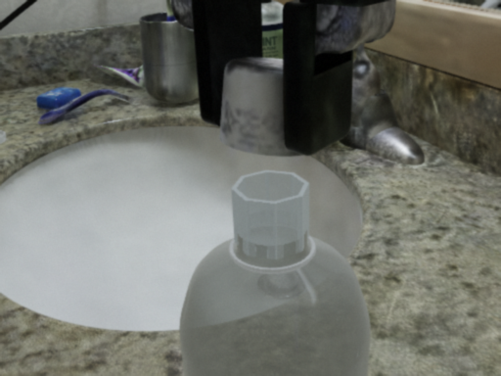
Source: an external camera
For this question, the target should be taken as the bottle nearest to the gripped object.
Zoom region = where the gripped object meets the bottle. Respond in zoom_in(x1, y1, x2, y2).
zoom_in(170, 0, 400, 230)
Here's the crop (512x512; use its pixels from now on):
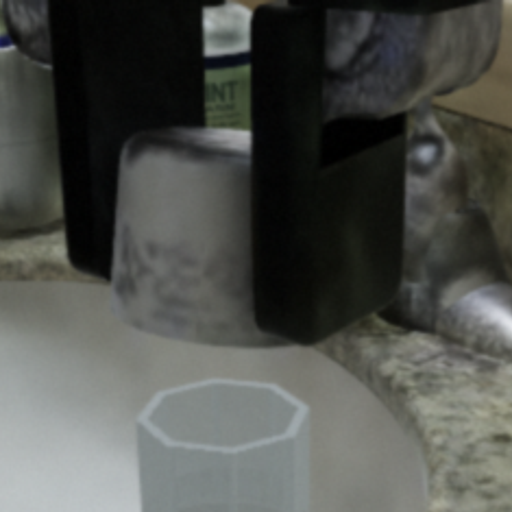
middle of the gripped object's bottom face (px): (219, 315)
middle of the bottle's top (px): (223, 412)
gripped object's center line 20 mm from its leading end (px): (235, 159)
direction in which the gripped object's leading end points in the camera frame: [-0.09, 0.94, 0.34]
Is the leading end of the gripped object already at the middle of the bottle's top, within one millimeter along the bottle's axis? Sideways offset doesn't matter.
no
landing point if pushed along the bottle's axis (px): (222, 411)
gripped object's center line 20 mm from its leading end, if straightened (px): (215, 162)
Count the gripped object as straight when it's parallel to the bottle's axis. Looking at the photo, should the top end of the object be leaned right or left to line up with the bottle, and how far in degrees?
Left, 7°
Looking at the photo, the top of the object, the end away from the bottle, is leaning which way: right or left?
right
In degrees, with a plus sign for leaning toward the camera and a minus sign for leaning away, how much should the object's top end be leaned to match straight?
+7°
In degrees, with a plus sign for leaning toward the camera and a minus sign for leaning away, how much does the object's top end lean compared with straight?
-7°
